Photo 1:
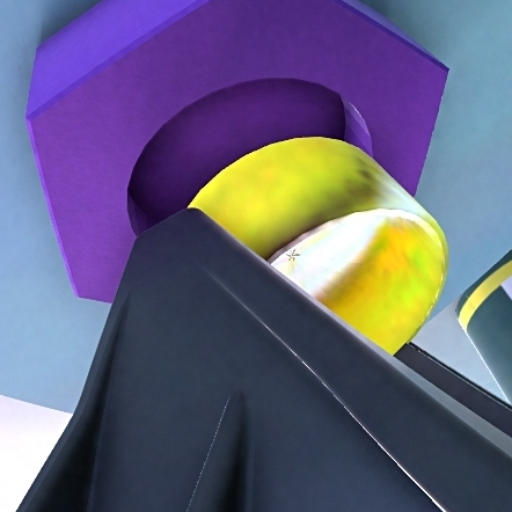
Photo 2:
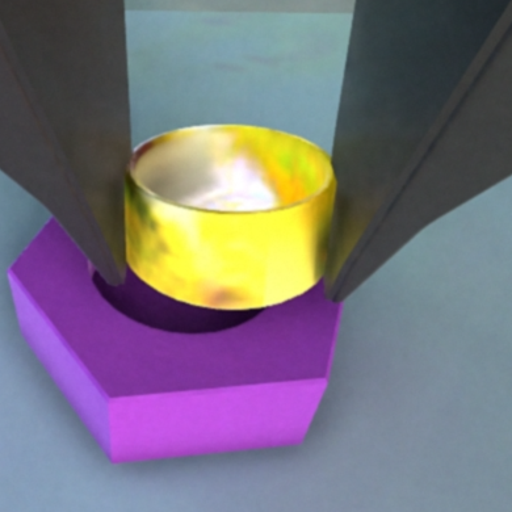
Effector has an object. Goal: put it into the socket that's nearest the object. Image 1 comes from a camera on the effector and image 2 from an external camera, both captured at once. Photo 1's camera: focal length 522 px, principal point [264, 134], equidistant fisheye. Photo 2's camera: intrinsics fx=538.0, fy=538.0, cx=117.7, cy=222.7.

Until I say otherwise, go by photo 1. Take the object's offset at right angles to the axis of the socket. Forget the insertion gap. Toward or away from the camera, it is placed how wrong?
Too far away from the camera
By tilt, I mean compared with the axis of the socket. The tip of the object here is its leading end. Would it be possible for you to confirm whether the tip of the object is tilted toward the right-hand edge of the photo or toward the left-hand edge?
It is tilted toward the left-hand edge.
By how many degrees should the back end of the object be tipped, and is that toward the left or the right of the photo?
7.3°, toward the left.
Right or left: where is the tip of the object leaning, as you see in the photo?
left
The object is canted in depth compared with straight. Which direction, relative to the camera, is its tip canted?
Away from the camera
